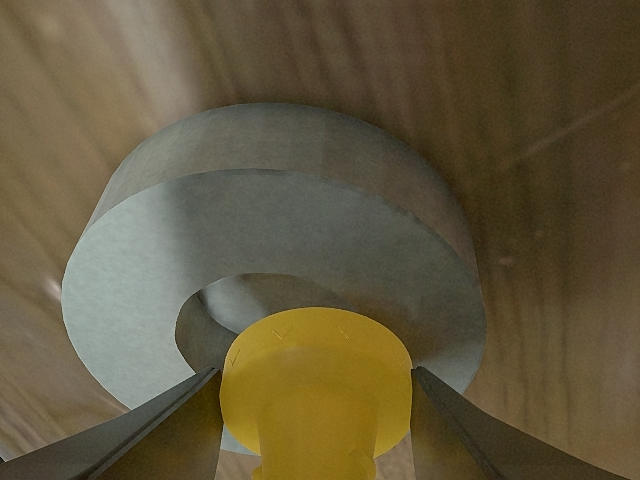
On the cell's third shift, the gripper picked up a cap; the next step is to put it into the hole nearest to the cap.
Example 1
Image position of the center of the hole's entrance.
(272, 344)

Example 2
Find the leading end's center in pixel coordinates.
(318, 374)

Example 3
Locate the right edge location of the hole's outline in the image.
(370, 354)

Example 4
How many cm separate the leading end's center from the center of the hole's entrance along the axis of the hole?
0.6 cm

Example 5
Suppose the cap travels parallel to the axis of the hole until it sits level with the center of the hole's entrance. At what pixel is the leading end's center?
(319, 353)

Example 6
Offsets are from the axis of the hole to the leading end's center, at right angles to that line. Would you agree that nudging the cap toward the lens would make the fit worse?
No

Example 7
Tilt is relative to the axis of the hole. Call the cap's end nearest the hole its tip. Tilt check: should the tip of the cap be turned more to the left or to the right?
right

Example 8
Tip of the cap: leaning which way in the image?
Left

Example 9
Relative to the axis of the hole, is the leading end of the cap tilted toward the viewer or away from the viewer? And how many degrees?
3 degrees away

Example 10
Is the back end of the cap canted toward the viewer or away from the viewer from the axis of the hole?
toward
